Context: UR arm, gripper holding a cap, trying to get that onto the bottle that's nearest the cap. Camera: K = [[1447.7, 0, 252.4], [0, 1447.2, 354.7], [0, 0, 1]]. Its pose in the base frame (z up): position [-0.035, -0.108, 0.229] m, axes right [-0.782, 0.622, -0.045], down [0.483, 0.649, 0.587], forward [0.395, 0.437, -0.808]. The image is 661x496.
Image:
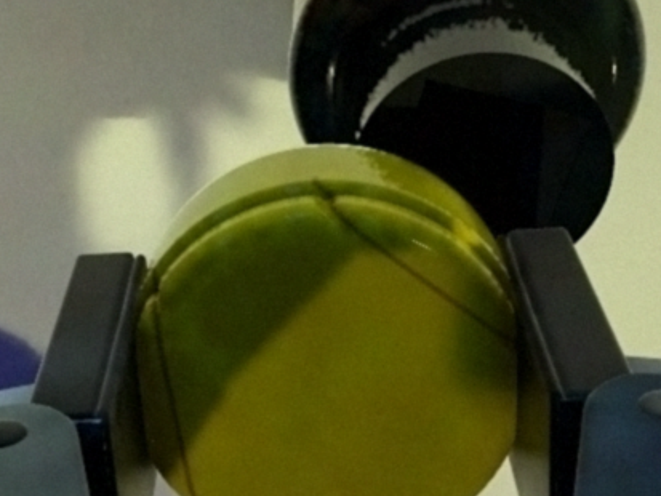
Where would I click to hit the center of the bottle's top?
(482, 174)
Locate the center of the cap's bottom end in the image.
(325, 320)
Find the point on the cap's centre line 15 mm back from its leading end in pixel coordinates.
(327, 385)
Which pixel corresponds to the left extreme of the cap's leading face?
(144, 337)
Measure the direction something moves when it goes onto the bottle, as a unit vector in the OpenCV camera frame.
[0.05, -0.59, 0.81]
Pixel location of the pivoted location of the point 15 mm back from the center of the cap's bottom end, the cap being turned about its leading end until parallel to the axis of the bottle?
(325, 405)
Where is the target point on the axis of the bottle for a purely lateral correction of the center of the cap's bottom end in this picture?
(507, 320)
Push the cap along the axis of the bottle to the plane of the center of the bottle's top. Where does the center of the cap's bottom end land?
(327, 174)
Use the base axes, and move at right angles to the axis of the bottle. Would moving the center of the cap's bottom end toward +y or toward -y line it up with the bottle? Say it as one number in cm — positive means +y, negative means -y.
1.2
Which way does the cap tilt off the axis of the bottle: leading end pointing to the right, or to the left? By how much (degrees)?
left, 2°
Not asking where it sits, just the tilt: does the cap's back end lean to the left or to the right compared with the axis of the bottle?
right
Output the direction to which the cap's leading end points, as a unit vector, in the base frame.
[0.10, 0.12, -0.99]
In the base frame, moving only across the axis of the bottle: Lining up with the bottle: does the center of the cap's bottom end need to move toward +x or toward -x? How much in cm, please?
-x, 1.6 cm
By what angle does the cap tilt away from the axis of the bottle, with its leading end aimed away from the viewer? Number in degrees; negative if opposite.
9
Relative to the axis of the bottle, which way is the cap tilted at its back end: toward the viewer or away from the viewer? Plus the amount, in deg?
toward, 9°
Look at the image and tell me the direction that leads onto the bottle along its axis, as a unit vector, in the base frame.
[0.00, 0.00, -1.00]
